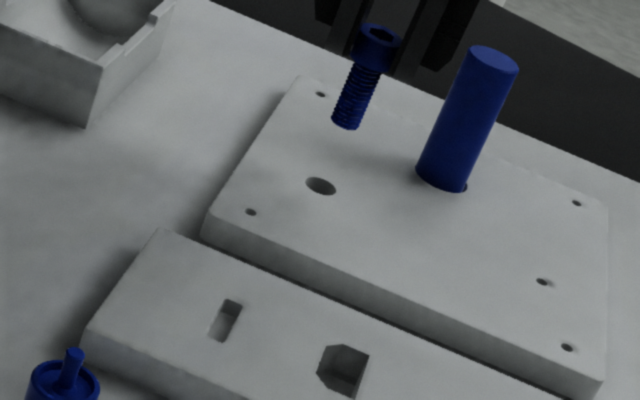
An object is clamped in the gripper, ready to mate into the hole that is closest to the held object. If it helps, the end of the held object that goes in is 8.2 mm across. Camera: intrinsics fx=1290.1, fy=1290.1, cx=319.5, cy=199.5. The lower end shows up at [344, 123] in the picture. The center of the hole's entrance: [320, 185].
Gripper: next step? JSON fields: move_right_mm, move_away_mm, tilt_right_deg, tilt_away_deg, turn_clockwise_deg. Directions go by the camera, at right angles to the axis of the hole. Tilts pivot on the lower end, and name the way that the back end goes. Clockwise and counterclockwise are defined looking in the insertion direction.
{"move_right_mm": 0.5, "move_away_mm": -1.5, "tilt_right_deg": -1, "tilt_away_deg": 2, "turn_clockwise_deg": 0}
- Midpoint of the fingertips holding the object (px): [382, 31]
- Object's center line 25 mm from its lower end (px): [377, 45]
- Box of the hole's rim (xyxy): [305, 176, 335, 194]
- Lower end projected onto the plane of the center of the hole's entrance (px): [319, 182]
